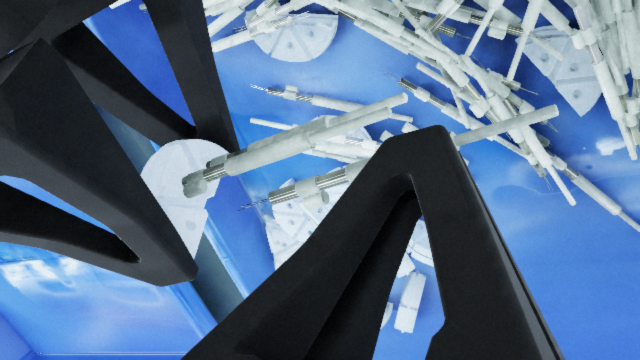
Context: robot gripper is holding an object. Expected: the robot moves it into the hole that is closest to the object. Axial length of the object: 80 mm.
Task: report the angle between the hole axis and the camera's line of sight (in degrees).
46°
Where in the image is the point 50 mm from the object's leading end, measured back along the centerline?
(417, 153)
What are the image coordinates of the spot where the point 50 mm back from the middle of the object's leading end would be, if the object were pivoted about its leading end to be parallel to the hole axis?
(412, 157)
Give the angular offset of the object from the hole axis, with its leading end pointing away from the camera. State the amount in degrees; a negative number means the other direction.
-4
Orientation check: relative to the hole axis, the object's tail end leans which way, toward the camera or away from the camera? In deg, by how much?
Away, 4°
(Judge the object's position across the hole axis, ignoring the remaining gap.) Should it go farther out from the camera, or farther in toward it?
Farther in toward the camera, 1.6 mm.
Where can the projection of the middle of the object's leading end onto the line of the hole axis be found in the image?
(235, 211)
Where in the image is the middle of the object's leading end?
(238, 208)
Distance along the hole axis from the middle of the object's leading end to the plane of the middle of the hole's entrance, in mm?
16.3 mm
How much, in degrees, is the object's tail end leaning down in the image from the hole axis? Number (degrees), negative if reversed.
-1
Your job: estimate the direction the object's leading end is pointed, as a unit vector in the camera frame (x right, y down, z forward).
[-0.84, 0.26, 0.47]
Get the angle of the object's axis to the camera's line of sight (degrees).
54°
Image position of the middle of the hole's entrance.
(190, 224)
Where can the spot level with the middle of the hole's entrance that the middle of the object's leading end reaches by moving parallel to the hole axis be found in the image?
(193, 222)
